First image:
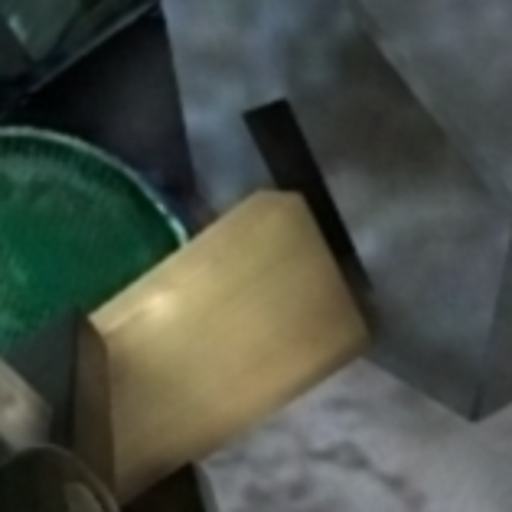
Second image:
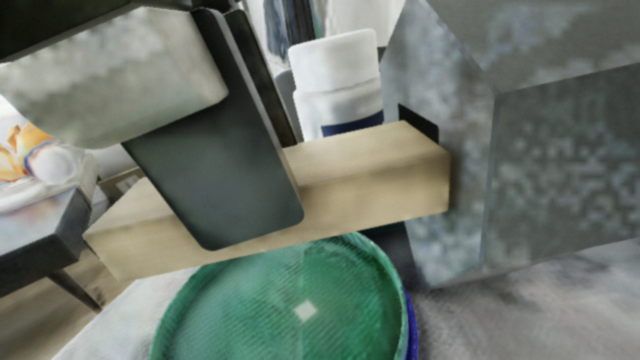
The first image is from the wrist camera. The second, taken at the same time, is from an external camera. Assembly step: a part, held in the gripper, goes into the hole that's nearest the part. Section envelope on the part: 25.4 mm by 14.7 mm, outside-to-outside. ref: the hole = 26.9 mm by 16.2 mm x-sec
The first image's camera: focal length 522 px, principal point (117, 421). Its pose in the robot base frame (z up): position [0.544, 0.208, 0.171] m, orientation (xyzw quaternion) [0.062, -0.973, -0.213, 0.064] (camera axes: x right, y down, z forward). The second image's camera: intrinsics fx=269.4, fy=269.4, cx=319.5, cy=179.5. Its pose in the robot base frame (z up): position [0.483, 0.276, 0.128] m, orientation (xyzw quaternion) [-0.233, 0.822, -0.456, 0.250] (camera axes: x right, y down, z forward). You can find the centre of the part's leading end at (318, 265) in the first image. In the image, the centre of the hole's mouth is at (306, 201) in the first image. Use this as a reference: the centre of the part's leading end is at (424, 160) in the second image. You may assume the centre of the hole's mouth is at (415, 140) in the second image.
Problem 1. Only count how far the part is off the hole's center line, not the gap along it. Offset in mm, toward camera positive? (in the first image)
-4.7 mm
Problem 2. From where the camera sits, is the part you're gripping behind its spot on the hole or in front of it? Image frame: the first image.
Behind
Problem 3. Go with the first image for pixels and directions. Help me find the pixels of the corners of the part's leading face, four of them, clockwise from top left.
(260, 187), (303, 190), (379, 346), (330, 320)
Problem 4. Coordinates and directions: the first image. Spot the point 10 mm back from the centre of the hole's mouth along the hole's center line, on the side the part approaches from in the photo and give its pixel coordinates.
(243, 246)
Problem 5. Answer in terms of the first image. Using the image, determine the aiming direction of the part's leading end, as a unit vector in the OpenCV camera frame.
[0.81, -0.56, -0.17]
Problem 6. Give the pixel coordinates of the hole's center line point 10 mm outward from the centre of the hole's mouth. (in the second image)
(381, 148)
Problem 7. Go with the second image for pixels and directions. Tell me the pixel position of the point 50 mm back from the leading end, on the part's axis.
(232, 202)
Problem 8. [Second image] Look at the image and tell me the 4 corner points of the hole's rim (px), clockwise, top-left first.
(397, 102), (438, 126), (438, 187), (401, 150)
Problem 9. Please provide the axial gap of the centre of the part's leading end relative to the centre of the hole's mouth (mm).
1.7 mm
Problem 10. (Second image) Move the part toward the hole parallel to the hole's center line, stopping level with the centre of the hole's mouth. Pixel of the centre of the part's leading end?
(431, 158)
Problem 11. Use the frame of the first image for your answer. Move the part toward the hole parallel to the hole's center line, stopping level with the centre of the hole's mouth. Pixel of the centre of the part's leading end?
(329, 258)
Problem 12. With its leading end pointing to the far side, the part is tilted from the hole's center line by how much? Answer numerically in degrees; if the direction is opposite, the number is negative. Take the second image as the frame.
+1
